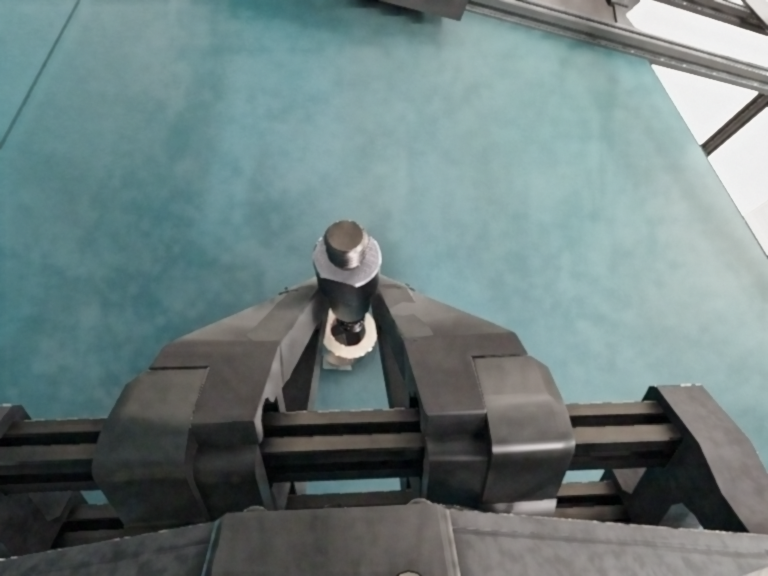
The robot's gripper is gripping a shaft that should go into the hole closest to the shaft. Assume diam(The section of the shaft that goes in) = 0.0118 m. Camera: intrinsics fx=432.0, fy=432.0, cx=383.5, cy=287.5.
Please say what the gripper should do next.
Tilt the shaft's back end 9° right and 11° away from the camera, pivoting on its lower end. Then guide it straight in.
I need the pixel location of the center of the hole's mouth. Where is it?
(348, 329)
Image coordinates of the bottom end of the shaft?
(351, 320)
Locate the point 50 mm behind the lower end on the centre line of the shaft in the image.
(347, 264)
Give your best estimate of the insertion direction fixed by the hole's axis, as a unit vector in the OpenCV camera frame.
[-0.26, 0.50, 0.83]
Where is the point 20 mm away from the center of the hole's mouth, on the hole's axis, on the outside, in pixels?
(358, 307)
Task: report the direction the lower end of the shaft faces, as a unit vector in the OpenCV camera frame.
[-0.05, 0.41, 0.91]
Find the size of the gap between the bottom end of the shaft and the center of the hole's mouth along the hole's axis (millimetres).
8.4 mm
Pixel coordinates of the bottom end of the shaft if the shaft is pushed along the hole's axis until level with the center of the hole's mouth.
(347, 329)
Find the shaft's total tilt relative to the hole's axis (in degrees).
14°
